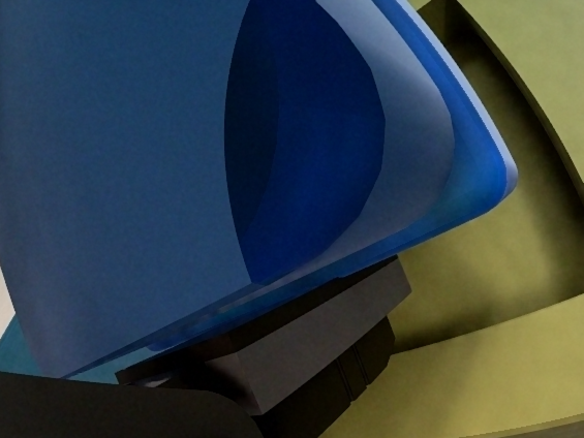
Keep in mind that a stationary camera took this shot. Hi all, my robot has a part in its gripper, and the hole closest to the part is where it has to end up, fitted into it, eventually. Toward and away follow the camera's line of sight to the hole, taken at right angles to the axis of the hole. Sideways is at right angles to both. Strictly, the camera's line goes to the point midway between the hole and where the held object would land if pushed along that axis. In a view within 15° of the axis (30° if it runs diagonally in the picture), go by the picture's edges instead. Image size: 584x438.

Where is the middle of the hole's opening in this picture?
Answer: (385, 174)
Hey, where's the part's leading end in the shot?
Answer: (292, 113)
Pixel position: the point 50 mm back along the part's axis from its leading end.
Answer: (34, 104)
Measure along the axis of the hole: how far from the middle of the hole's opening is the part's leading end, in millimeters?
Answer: 14.9 mm
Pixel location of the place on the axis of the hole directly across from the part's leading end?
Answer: (338, 141)
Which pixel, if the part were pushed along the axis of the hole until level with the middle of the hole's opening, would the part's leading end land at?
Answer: (339, 143)
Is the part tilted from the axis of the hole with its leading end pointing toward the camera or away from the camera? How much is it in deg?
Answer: Away, 22°
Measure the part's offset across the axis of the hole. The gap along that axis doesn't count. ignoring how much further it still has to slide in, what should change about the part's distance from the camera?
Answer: make it closer
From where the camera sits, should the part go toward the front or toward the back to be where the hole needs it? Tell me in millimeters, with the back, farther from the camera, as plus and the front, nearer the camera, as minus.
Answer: -15.5 mm
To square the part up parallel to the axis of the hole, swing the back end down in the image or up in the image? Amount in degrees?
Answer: Up, 13°
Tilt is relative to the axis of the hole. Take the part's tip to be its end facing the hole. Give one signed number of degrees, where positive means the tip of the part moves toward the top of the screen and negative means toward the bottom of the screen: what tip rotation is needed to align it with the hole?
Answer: -13
